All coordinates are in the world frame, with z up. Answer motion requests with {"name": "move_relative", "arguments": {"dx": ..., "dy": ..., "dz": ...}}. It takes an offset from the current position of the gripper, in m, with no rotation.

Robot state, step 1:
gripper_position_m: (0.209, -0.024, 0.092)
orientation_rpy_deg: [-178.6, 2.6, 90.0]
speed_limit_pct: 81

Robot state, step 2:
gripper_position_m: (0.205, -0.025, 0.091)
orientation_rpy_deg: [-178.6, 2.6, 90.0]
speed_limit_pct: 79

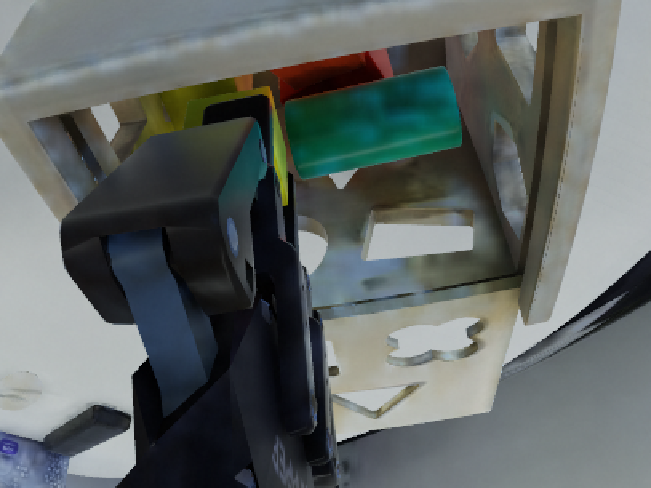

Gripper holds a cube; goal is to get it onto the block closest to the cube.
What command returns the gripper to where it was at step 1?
{"name": "move_relative", "arguments": {"dx": 0.004, "dy": 0.001, "dz": 0.001}}
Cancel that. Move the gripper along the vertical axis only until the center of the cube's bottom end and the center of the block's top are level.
{"name": "move_relative", "arguments": {"dx": 0.000, "dy": 0.000, "dz": -0.010}}
